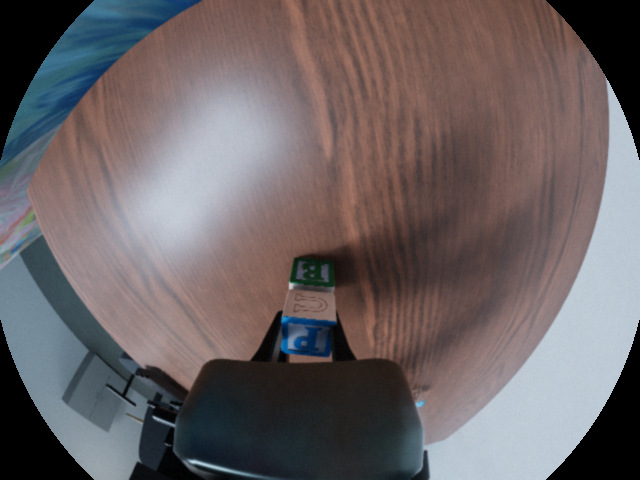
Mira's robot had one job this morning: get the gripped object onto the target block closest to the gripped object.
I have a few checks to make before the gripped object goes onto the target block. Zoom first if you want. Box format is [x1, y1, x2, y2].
[260, 260, 360, 360]
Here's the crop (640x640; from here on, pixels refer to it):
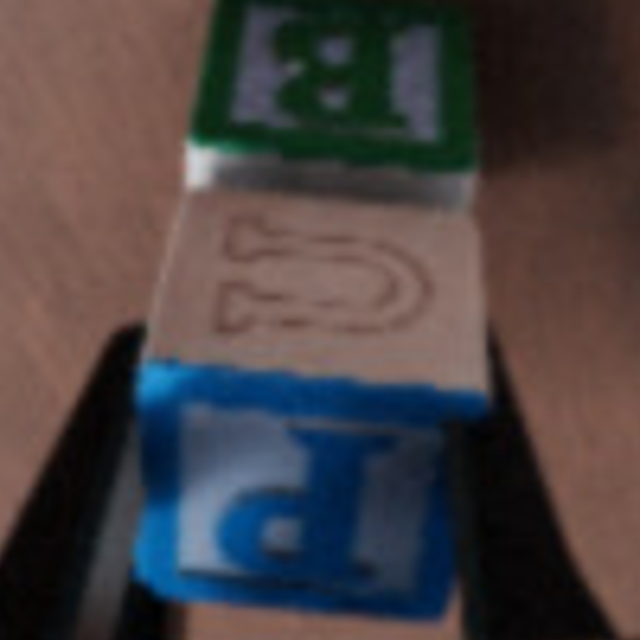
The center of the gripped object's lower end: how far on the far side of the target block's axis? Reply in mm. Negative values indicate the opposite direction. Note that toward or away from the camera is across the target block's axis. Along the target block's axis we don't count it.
+3.0
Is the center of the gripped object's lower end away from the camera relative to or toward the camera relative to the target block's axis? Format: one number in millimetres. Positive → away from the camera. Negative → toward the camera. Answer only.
+3.0
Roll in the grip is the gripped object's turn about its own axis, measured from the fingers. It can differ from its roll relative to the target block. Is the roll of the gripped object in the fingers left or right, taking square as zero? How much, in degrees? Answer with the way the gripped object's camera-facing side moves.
right, 11 degrees
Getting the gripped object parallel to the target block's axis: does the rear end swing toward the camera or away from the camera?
away
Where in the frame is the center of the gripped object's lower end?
[318, 313]
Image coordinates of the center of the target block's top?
[320, 260]
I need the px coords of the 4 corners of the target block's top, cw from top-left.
[186, 139], [479, 168], [439, 363], [180, 338]
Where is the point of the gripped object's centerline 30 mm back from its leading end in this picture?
[302, 504]
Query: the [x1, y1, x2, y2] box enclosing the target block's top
[180, 139, 479, 363]
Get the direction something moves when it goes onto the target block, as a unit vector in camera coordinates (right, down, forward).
[0.02, -0.49, 0.87]
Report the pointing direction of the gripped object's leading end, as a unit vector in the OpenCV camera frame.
[0.01, -0.33, 0.94]
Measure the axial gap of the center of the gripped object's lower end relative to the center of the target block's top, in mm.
5.1 mm
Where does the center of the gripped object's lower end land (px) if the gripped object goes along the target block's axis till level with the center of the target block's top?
[320, 279]
